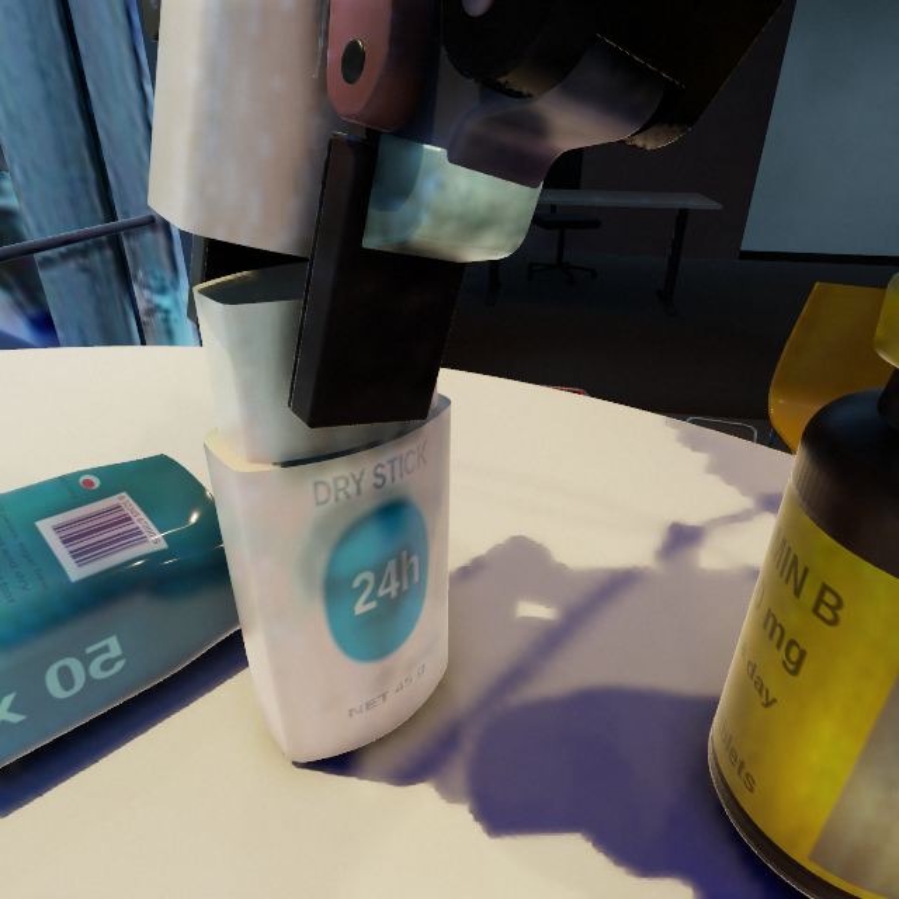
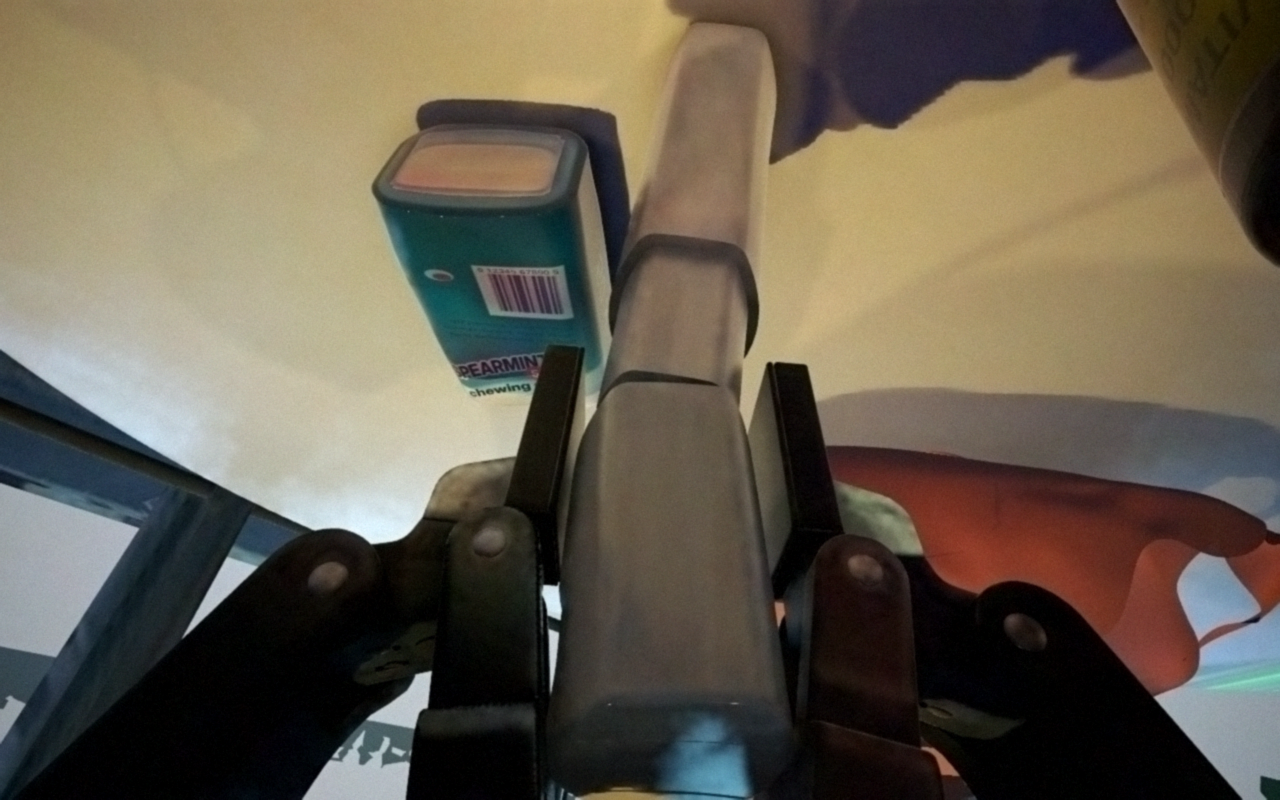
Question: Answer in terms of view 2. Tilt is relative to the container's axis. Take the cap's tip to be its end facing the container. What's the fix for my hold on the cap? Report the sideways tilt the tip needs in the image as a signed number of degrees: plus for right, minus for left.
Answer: 8°

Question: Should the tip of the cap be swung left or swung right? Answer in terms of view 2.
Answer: It should be swung right.

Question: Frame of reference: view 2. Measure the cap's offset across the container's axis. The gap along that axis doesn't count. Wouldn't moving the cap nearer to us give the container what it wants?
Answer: Yes

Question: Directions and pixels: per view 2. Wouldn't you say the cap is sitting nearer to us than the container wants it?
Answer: No

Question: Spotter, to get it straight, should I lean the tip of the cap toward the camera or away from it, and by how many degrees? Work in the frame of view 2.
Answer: Toward the camera, 13°
